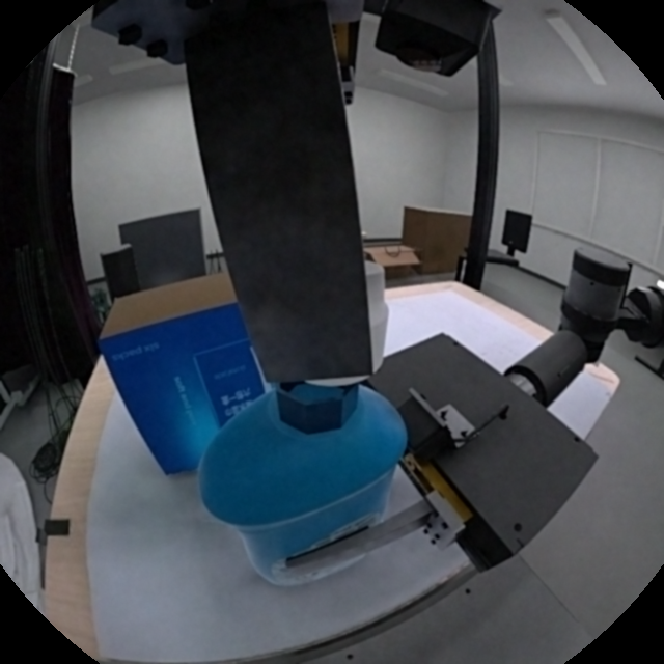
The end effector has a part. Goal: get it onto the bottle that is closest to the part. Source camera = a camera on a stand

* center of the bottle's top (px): (315, 374)
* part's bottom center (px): (332, 352)
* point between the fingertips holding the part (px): (323, 328)
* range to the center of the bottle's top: 8.4 cm
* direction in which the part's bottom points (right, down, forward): [0.01, 0.87, 0.49]
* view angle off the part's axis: 56°
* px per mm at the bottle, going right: 3.3
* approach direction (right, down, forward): [-0.01, 0.87, 0.49]

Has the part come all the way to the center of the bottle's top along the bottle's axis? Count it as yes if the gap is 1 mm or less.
no
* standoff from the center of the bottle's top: 4 mm
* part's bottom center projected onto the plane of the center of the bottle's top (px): (331, 363)
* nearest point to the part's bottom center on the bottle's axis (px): (314, 362)

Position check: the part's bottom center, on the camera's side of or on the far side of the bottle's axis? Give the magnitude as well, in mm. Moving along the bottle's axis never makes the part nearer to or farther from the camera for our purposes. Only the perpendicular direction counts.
far side, 5 mm

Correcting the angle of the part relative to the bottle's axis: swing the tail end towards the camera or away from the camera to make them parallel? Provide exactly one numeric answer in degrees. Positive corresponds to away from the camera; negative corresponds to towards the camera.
0
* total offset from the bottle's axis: 7 mm
